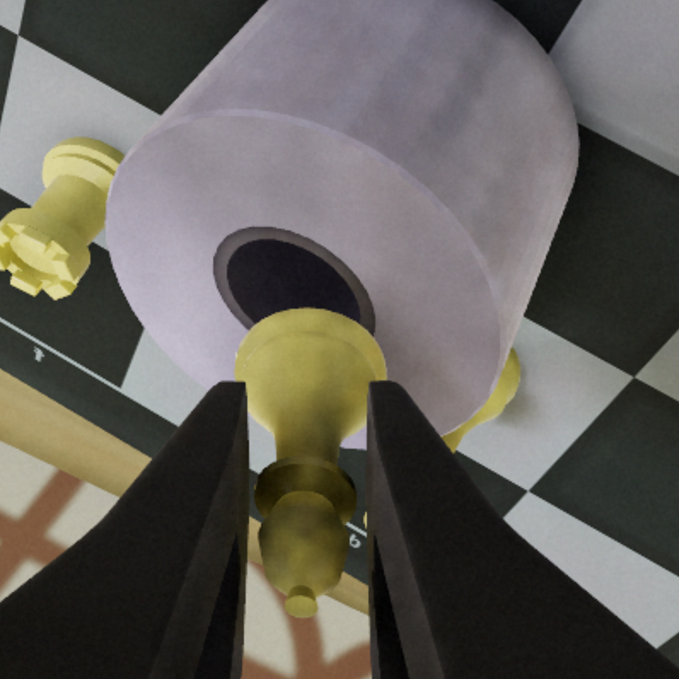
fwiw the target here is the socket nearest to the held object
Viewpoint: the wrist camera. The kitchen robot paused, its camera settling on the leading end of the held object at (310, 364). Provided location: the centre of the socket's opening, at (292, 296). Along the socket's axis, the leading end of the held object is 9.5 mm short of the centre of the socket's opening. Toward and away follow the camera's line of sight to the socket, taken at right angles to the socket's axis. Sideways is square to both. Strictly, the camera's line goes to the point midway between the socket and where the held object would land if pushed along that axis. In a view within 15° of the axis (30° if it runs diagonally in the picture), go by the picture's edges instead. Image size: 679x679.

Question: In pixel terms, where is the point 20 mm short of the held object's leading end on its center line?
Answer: (310, 503)
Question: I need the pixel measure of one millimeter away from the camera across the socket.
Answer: 5.6
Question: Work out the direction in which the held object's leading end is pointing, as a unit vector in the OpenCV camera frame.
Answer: [-0.01, -0.50, 0.87]
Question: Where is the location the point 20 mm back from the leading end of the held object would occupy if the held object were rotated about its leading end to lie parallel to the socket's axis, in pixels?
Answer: (231, 506)
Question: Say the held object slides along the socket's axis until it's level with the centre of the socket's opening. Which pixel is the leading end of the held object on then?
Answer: (342, 309)
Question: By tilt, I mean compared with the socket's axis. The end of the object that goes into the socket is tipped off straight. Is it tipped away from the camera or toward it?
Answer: away
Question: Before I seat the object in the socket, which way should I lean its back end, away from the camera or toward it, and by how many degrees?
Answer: Away from the camera, by 15 degrees.
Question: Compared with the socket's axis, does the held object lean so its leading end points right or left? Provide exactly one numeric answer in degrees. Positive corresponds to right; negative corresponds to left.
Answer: -18
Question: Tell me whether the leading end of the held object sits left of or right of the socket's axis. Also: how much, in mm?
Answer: 5.8 mm right
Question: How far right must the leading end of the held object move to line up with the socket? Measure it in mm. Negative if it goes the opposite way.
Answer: -5.8
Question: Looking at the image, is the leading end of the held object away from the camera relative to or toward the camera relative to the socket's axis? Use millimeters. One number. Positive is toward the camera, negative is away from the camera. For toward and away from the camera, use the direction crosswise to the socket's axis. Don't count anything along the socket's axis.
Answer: 2.7
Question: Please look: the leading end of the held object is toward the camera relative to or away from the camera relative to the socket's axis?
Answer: toward
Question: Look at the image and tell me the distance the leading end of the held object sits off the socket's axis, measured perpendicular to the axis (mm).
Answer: 6.4
